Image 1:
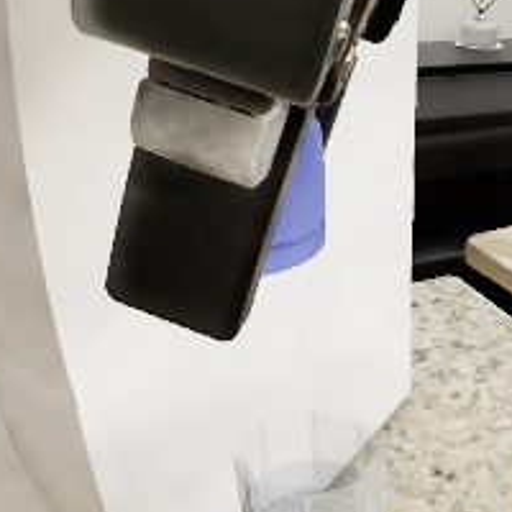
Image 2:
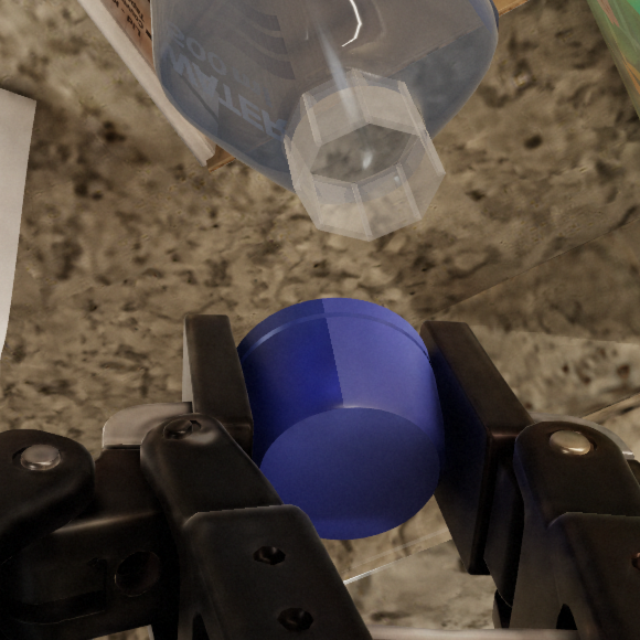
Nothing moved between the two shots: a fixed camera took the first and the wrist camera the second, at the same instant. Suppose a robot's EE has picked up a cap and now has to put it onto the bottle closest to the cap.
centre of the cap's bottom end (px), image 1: (229, 240)
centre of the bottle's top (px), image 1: (309, 452)
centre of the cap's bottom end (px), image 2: (327, 376)
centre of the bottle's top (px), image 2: (369, 180)
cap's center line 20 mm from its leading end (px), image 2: (346, 468)
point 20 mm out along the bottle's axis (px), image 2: (391, 249)
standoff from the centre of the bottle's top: 34 mm
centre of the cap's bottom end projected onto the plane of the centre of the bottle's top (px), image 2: (300, 247)
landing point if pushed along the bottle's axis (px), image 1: (242, 410)

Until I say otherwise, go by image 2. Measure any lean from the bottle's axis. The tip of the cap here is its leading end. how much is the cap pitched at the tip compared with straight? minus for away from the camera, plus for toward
-4°

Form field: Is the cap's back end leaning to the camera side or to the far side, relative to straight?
The back end leans 4° to the camera side.

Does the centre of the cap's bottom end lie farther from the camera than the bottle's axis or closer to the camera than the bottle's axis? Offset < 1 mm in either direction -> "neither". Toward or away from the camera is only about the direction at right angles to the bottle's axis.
farther

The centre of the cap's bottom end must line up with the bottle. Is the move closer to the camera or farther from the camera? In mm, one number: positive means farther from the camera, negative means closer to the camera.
-11
